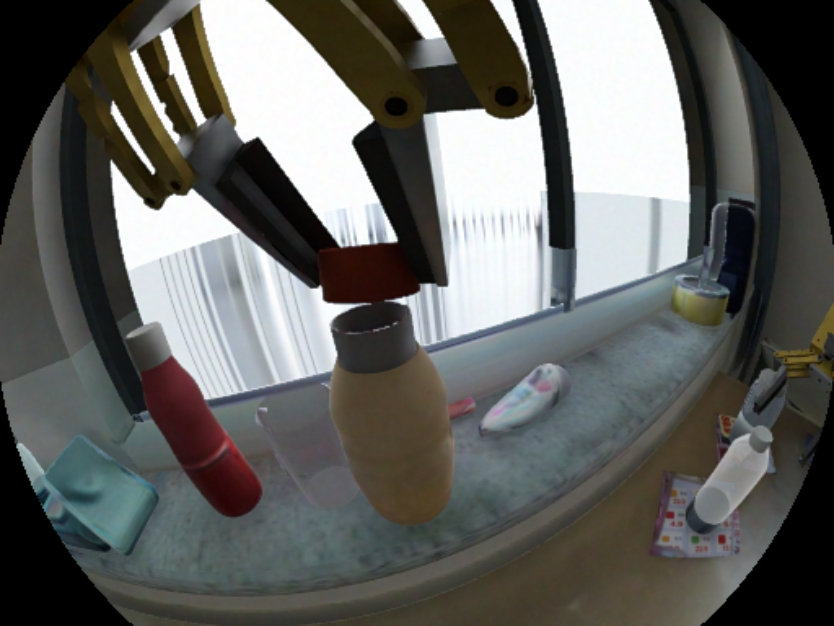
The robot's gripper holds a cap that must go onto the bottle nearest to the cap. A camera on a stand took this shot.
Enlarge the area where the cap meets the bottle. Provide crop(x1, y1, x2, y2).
crop(290, 220, 470, 400)
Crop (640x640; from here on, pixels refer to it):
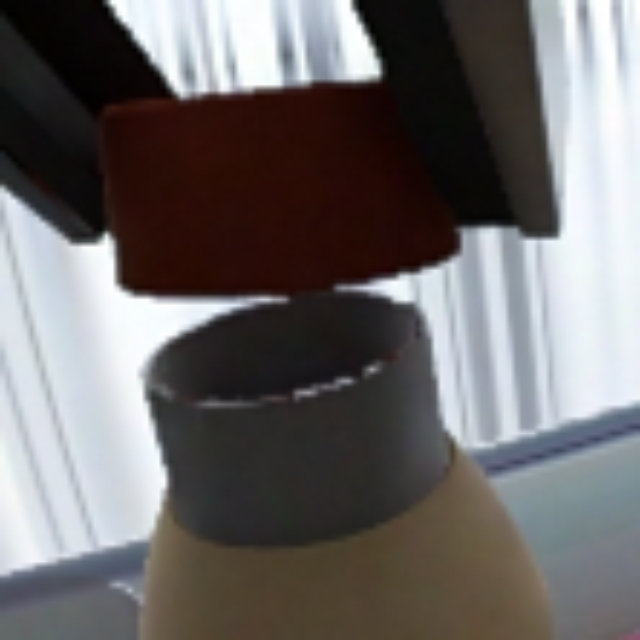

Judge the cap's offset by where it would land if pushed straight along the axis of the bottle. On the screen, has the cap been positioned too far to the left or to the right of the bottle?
It has been positioned too far to the right.

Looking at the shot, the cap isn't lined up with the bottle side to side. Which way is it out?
Right

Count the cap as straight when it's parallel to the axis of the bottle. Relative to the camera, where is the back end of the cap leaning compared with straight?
Away from the camera

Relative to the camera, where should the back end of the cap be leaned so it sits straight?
Toward the camera

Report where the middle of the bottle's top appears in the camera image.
(282, 341)

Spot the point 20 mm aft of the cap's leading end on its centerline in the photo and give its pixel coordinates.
(272, 87)

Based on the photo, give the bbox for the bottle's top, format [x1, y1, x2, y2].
[139, 289, 428, 408]

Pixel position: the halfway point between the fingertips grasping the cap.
(308, 160)

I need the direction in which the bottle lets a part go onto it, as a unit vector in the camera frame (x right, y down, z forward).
[0.12, 0.92, 0.37]

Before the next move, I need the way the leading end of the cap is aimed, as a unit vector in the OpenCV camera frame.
[0.07, 0.97, 0.24]

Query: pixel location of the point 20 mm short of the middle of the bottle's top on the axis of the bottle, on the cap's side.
(253, 180)

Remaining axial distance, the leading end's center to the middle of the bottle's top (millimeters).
10.5 mm

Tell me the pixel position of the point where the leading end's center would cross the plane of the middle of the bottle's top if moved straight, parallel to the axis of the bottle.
(303, 346)

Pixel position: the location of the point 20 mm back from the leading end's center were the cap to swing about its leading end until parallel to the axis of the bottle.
(259, 90)

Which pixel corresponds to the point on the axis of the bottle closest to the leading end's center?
(267, 259)
